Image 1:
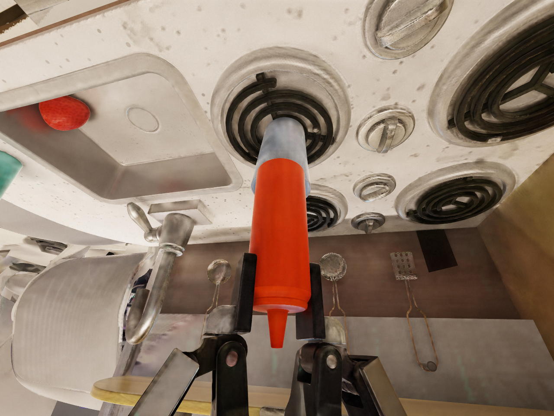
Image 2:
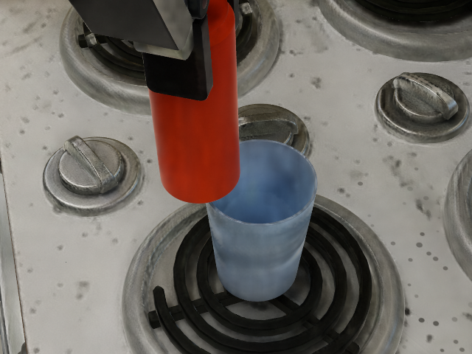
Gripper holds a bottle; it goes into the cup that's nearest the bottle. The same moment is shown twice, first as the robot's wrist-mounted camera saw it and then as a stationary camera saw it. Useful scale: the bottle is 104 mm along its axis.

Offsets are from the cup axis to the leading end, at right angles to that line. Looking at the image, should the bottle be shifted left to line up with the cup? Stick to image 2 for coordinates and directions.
No
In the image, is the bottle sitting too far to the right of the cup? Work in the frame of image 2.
No
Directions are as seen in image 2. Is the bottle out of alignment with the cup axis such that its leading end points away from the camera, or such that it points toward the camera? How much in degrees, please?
Toward, 1 degree
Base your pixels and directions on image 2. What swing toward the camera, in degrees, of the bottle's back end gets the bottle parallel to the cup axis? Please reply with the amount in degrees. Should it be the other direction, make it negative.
1
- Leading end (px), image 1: (280, 173)
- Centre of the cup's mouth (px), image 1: (280, 189)
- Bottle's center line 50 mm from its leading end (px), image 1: (279, 239)
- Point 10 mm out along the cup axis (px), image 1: (280, 199)
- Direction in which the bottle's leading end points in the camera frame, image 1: [0.03, -0.84, 0.54]
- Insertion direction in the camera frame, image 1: [0.04, -0.85, 0.53]
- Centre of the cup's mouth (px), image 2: (260, 181)
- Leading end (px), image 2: (200, 175)
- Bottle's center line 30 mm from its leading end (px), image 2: (196, 123)
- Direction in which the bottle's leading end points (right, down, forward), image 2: [0.03, 0.68, 0.74]
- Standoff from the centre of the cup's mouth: 5.0 mm
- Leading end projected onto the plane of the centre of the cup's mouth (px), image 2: (201, 183)
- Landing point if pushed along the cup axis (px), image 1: (280, 168)
